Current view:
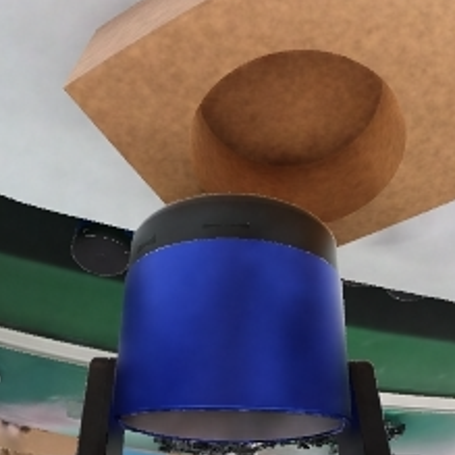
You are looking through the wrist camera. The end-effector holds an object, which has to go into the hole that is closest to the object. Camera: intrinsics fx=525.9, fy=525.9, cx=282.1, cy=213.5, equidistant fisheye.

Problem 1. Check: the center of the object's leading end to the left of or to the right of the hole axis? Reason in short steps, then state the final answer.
Leading end at (234, 240), hole at (298, 150)
Gap along the axis ≈ 13.6 mm
Pushed straight in, it lands at (234, 208)
Its miss has a component of 67.5 px left
Scale that way ≈ 3.41 px/mm
Offset = 67.5 / 3.41 = 19.8 mm
=> Left
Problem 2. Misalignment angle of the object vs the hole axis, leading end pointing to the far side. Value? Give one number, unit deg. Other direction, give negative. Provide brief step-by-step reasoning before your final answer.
If it were straight, the object would be seen about 46° from end-on
It's seen about 61° from end-on
Its rear end leans 61 - 46 = 15° to the far side, so its leading end points to the near side
=> -15
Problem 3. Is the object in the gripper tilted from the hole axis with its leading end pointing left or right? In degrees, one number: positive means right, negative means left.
2
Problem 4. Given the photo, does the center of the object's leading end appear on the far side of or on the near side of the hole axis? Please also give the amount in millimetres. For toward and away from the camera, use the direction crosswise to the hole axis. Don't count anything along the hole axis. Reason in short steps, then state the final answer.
Leading end at (234, 240), hole at (298, 150)
Gap along the axis ≈ 13.6 mm
Pushed straight in, it lands at (234, 208)
Its miss has a component of 55.2 px to the far side
Scale that way ≈ 2.63 px/mm
Offset = 55.2 / 2.63 = 21.0 mm
=> 21.0 mm to the far side
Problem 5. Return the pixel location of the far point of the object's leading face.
(241, 279)
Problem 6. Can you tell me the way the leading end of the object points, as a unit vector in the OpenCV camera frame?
[-0.03, -0.85, 0.53]
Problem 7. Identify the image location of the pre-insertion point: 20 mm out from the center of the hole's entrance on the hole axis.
(305, 196)
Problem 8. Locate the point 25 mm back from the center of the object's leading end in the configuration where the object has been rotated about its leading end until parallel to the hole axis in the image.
(234, 310)
